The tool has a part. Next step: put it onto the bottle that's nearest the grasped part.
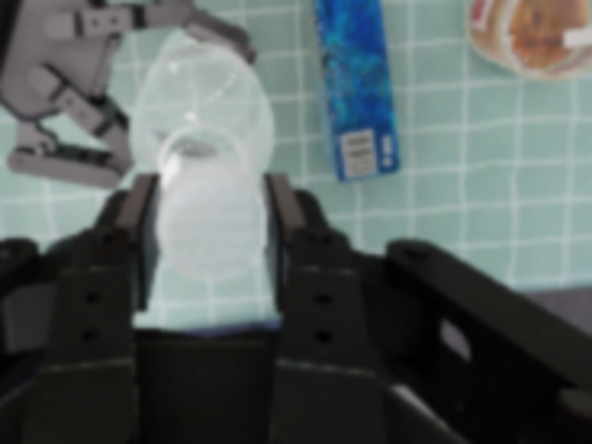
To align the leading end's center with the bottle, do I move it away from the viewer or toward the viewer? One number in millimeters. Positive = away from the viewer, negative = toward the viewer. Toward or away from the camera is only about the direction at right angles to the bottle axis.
-2.1
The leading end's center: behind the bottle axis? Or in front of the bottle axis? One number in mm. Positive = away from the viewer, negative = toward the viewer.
2.1
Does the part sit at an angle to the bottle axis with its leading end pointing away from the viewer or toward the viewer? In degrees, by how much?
0 degrees
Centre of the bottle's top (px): (202, 181)
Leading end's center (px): (211, 210)
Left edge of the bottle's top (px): (161, 182)
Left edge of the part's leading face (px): (158, 211)
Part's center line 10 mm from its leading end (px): (211, 226)
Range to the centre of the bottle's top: 17.6 cm
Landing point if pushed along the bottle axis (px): (210, 187)
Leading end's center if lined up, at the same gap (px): (202, 204)
